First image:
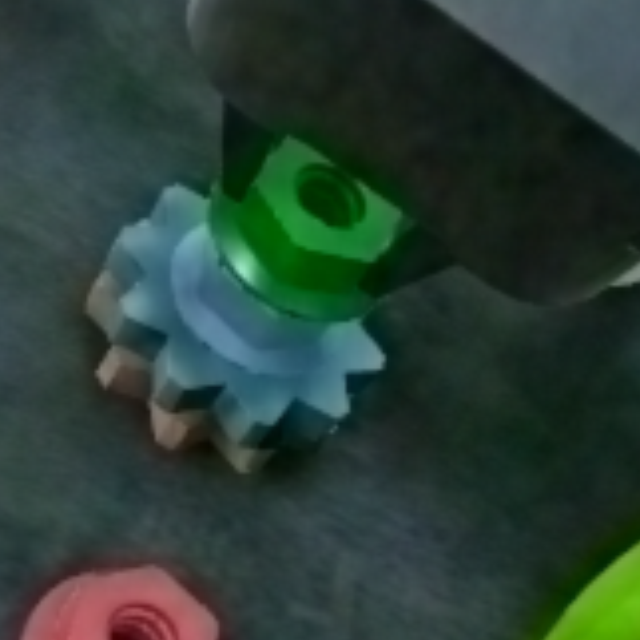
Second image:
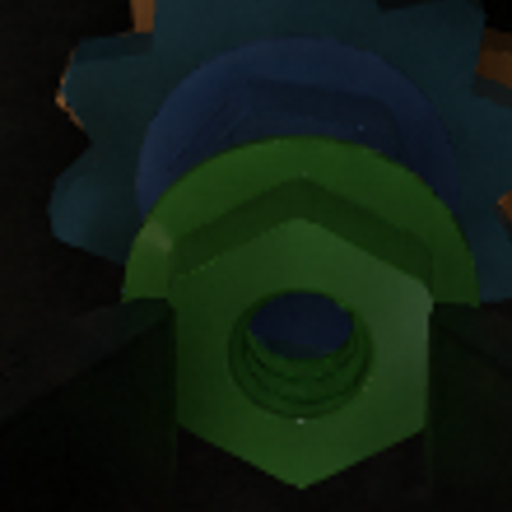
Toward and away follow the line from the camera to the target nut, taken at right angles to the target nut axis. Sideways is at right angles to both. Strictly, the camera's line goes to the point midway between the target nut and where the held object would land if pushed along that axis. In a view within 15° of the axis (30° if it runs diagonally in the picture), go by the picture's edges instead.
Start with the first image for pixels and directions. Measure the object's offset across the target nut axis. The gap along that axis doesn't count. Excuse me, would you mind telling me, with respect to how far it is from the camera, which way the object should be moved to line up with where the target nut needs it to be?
Farther from the camera
